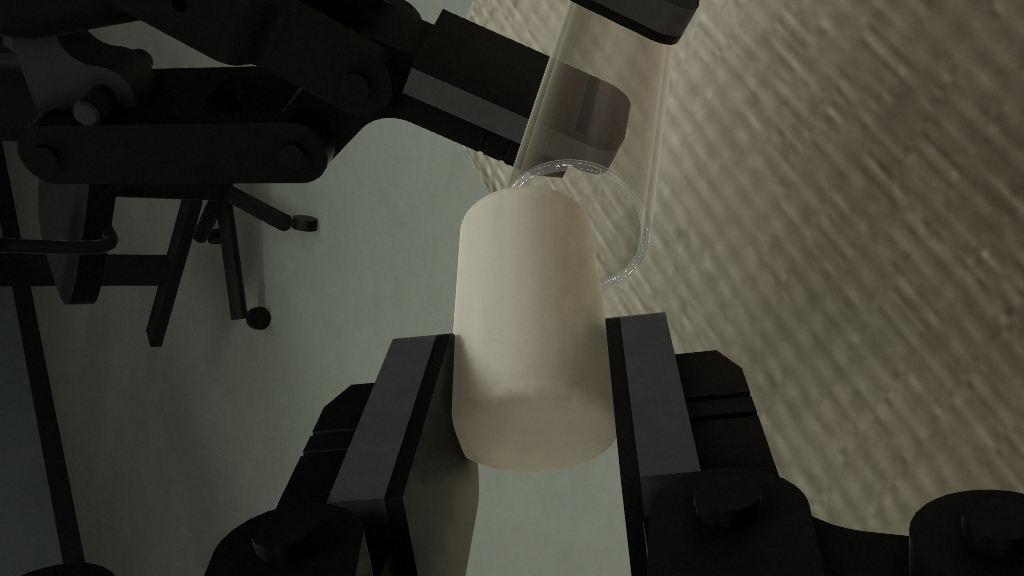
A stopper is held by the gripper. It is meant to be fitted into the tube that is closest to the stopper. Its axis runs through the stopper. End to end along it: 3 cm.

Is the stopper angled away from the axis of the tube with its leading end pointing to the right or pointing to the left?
left
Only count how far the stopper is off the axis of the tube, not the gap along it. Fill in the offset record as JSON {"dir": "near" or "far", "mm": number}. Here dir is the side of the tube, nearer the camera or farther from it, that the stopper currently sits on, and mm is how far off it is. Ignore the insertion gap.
{"dir": "near", "mm": 2.2}
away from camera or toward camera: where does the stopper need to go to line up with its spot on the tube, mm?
away from camera, 2.2 mm
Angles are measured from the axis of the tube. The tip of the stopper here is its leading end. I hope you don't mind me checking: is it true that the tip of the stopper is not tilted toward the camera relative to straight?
No
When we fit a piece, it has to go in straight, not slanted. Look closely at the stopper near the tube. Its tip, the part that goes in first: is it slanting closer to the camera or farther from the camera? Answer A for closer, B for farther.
A
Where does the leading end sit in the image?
[525, 224]
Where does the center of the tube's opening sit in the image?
[572, 232]
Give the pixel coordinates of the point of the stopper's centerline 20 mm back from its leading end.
[531, 359]
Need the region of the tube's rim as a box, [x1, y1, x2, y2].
[506, 172, 640, 287]
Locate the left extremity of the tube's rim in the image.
[506, 214]
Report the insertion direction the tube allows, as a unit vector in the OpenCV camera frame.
[0.17, -0.57, 0.80]
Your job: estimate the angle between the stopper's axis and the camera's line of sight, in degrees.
50.9
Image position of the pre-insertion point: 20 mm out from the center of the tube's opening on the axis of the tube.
[551, 324]
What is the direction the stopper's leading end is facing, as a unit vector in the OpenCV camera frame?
[-0.02, -0.81, 0.59]
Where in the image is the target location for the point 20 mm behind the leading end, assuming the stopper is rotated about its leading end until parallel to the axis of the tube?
[497, 319]
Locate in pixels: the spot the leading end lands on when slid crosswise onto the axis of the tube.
[568, 250]
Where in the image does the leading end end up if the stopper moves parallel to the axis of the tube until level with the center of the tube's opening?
[530, 206]
